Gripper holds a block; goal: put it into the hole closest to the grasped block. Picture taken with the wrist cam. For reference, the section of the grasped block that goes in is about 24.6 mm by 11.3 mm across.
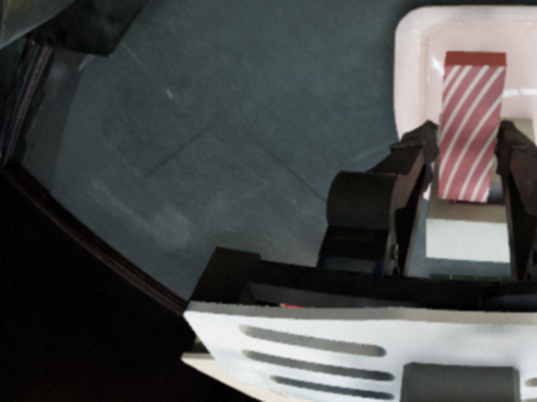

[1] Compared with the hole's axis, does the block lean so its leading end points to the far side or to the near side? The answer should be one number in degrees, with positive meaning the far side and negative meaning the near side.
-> -2
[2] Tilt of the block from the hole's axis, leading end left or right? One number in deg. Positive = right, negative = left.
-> 0
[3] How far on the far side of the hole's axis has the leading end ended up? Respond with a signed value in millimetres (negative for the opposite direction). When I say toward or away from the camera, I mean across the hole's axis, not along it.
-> -3
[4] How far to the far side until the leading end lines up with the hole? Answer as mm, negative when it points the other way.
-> 3
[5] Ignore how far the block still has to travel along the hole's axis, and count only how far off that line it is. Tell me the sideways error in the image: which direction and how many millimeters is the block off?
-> Left, 10 mm
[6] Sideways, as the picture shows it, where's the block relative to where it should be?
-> Too far left
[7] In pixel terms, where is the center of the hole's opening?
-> x=482, y=194
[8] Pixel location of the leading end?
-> x=463, y=192
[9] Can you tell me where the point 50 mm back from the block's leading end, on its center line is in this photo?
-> x=469, y=112
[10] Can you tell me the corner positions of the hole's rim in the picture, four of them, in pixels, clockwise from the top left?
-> x=456, y=182, x=508, y=185, x=508, y=205, x=455, y=202
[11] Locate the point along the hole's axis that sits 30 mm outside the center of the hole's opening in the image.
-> x=488, y=151
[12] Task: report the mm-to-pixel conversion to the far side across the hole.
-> 1.5
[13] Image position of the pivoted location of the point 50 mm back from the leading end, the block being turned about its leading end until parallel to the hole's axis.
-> x=470, y=114
